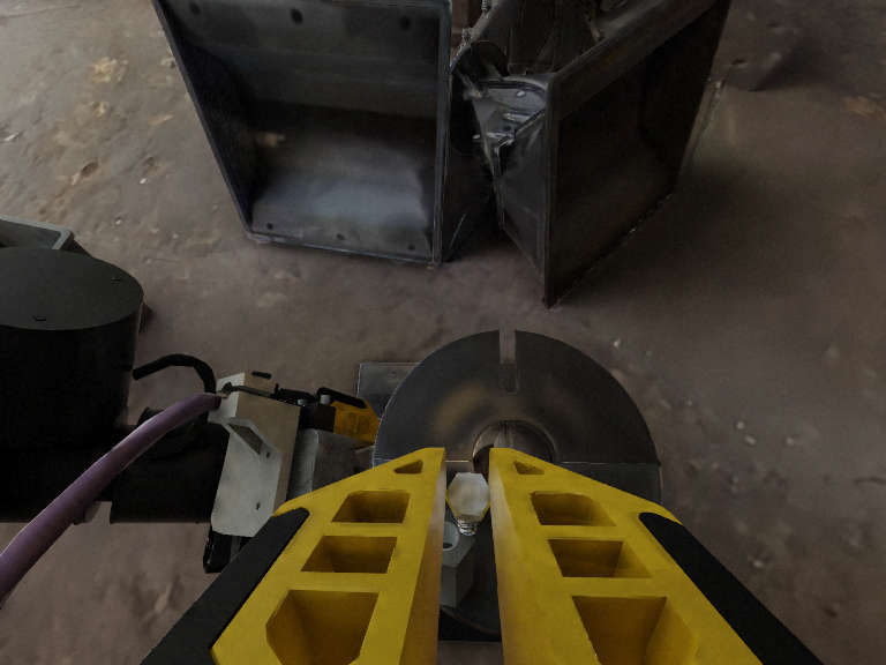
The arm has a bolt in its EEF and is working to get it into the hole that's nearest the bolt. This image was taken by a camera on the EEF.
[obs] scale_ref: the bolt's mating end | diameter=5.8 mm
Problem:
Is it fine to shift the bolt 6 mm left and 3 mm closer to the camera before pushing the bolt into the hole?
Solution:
No. Swing the bolt's back end 5 degrees farther from the camera, pivoting on its leading end. Then make that move, and slide it straight in.
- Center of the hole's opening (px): (445, 535)
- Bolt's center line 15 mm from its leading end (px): (468, 506)
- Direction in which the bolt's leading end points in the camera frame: [0.04, 0.67, 0.74]
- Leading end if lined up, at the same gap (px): (445, 534)
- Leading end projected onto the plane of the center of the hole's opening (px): (468, 526)
